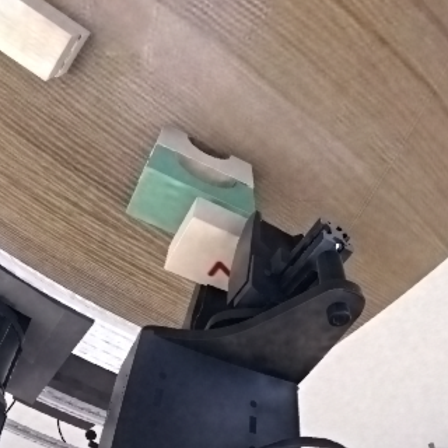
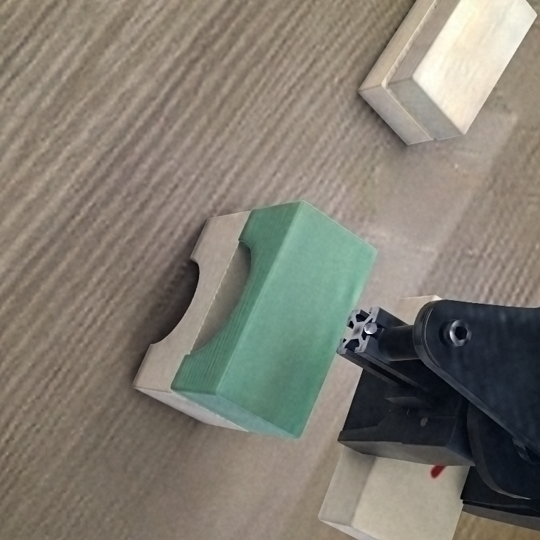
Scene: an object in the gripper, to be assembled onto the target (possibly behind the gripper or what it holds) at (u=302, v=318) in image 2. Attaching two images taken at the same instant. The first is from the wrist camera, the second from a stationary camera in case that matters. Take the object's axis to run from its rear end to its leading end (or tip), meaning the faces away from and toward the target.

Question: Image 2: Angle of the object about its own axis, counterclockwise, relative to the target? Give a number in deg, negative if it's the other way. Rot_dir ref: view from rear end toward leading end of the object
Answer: 0

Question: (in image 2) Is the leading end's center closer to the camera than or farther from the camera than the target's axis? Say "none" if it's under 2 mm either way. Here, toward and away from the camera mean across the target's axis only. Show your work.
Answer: Image 2: leading end at (401, 428), target at (302, 318)
Image 1: leading end at (247, 249), target at (189, 215)
Let g be the gap along the axis, d the offset away from image 2's camera, and s the offset downward in image 2
s ≈ 26.6 mm
In image 2 it looks 25.7 mm out along the axis: 0.54 g + 0.84 d - 0.07 s = 25.7
In image 1 it looks 11.0 mm out along the axis: 0.56 g - 0.82 d - 0.04 s = 11.0
Solving: g = 35.8 mm, d = 9.8 mm
Answer: Farther

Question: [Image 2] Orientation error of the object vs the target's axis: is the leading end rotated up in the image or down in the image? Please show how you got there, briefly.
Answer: Leading end at (401, 428)
10 mm back along its center line: (426, 430)
If it were straight, that would be at (426, 432)
The difference has a component of 2.1 px up in the image
At about 4.09 px/mm, that's 2.1 / 4.09 = 0.5 mm
Its rear end leans asin(0.5 / 10) = 3° that way, so its leading end points down in the image
Answer: Down

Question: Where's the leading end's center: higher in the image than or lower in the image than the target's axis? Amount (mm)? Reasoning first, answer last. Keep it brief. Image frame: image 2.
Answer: Leading end at (401, 428), target at (302, 318)
Gap along the axis ≈ 35.7 mm
Pushed straight on, it lands at (322, 415)
Its miss has a component of 94.6 px down in the image
Scale that way ≈ 3.55 px/mm
Offset = 94.6 / 3.55 = 26.6 mm
Answer: Lower, 26.6 mm
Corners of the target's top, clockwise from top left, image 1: (146, 166), (257, 216), (228, 257), (124, 214)
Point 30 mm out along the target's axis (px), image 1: (184, 253)
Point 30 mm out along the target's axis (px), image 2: (366, 320)
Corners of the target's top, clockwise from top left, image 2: (303, 197), (381, 250), (301, 441), (214, 395)
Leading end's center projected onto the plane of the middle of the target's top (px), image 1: (244, 204)

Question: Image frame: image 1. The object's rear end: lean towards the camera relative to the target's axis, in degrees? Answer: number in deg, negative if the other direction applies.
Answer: -1
